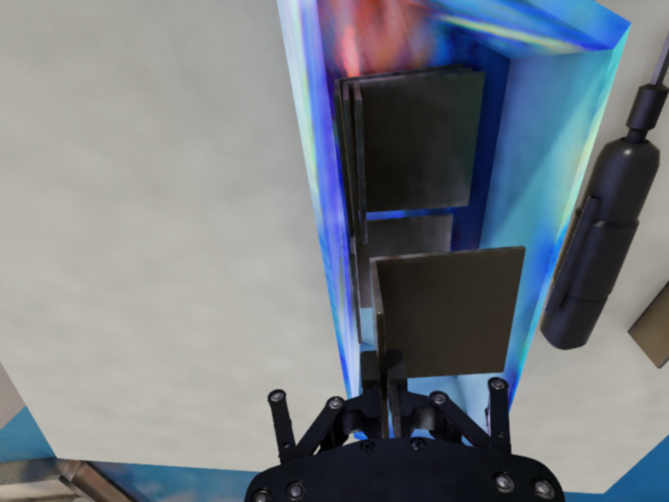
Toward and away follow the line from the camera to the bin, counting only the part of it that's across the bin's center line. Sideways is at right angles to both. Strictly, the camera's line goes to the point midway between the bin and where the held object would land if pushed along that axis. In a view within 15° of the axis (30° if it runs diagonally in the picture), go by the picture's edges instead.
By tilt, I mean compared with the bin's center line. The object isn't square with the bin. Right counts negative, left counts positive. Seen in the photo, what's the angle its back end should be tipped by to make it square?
2°
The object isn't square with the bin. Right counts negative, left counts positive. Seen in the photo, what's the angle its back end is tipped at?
-2°
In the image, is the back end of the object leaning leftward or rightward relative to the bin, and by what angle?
Rightward, 2°
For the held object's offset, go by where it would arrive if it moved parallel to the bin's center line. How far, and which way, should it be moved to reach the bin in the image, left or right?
1.2 mm right
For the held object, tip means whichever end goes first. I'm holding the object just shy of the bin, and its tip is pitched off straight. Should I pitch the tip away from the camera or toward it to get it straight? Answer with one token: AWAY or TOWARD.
TOWARD
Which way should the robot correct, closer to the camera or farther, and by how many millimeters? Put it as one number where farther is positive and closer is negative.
+6.4 mm
